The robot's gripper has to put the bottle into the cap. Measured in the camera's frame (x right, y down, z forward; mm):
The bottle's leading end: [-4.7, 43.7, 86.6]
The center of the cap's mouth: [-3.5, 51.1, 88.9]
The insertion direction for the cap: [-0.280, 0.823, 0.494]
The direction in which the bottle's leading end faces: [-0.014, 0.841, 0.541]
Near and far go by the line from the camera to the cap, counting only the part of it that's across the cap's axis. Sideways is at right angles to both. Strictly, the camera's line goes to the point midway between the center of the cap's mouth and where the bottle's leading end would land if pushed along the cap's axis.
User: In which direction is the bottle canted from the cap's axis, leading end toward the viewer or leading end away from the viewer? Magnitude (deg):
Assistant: 7.5° away
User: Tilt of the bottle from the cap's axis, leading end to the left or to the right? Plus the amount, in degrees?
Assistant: 13.7° right
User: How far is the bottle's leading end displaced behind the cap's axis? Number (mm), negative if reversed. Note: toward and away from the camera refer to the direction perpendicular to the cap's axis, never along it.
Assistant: 0.6
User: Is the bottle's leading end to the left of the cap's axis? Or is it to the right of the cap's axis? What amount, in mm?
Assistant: 3.7 mm left
